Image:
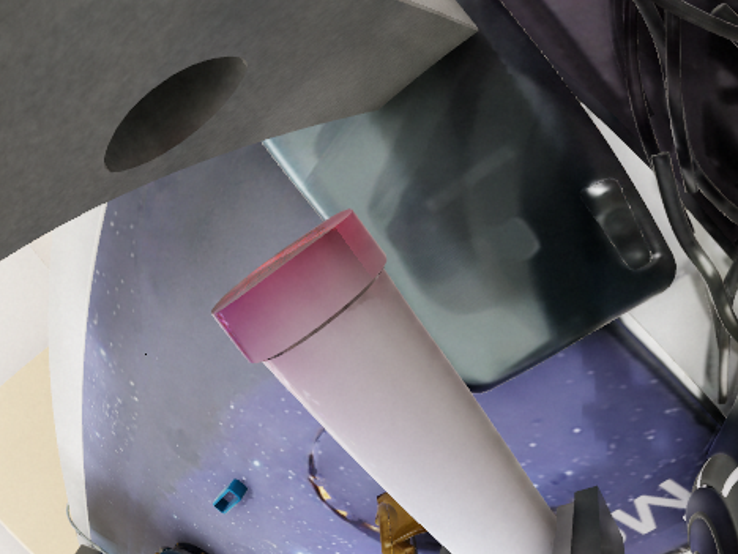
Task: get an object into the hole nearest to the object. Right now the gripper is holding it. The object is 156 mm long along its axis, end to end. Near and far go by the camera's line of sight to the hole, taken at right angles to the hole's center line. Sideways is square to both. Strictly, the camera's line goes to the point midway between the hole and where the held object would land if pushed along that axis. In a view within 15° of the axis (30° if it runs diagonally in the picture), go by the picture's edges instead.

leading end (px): (278, 253)
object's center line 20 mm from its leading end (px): (391, 406)
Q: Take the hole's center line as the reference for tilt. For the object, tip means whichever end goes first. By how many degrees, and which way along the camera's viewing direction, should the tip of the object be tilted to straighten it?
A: 7° away from the camera
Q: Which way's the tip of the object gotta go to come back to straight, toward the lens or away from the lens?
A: Away
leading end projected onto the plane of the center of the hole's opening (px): (167, 106)
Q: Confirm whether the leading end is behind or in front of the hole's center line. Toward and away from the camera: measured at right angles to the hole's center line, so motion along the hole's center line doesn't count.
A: in front
